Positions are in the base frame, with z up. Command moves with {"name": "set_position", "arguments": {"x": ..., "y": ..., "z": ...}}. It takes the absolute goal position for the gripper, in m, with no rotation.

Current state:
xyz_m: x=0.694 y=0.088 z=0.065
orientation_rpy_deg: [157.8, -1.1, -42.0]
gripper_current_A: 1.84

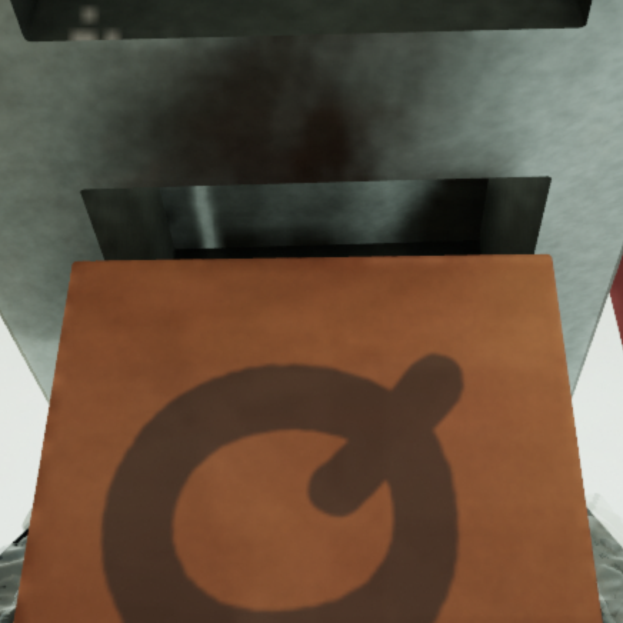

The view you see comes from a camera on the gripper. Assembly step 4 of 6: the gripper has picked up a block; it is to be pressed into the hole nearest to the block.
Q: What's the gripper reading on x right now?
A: 0.694
